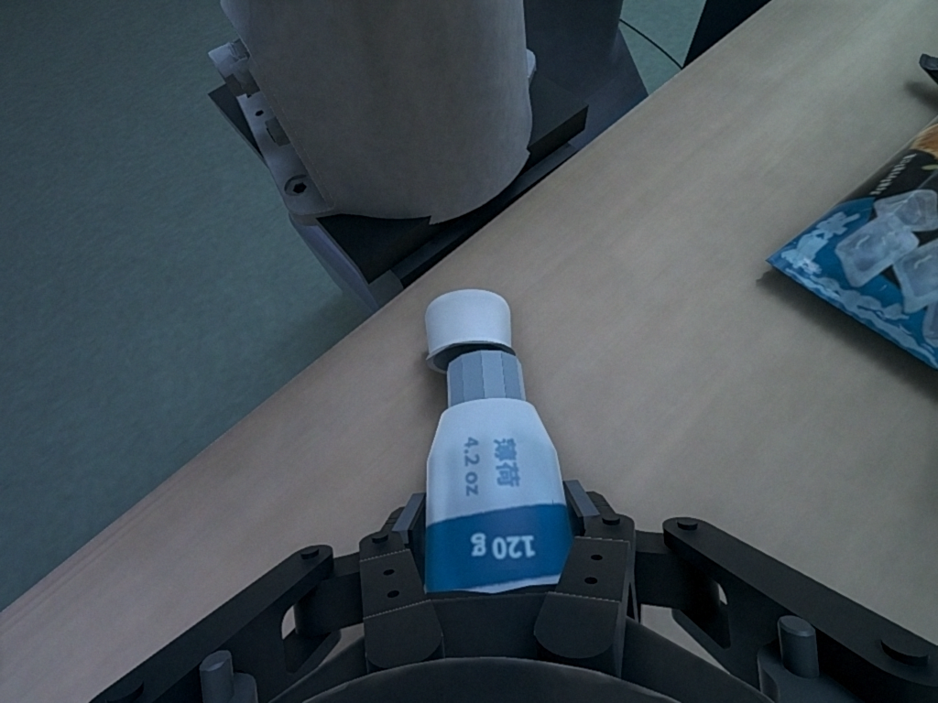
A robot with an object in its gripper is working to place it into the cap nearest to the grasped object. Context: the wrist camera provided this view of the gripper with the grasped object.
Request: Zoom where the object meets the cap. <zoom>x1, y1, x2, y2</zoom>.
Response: <zoom>320, 263, 760, 703</zoom>
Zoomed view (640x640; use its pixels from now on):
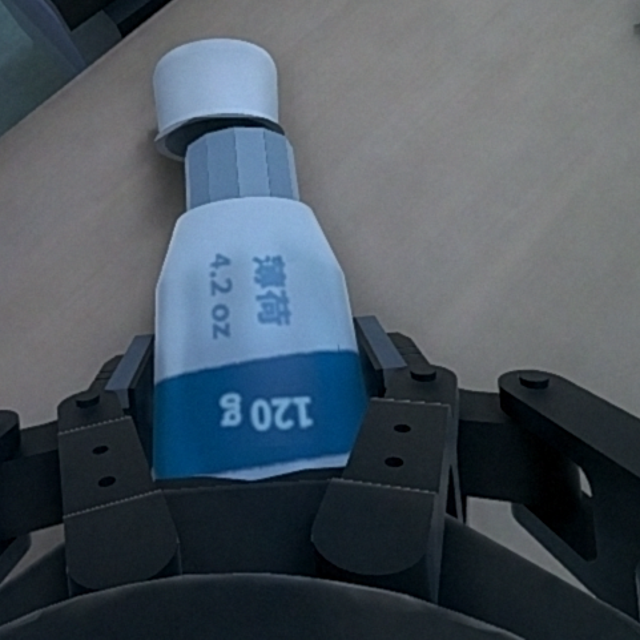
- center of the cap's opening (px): [219, 141]
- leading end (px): [238, 153]
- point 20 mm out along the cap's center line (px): [224, 203]
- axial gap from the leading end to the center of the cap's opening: 5 mm
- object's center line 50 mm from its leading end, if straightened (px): [253, 325]
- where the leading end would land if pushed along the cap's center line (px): [237, 138]
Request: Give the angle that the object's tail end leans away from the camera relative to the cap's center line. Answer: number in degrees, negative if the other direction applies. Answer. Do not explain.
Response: -6.3
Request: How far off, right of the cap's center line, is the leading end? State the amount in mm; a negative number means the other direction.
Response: +5
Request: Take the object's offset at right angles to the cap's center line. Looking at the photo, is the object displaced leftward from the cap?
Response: No
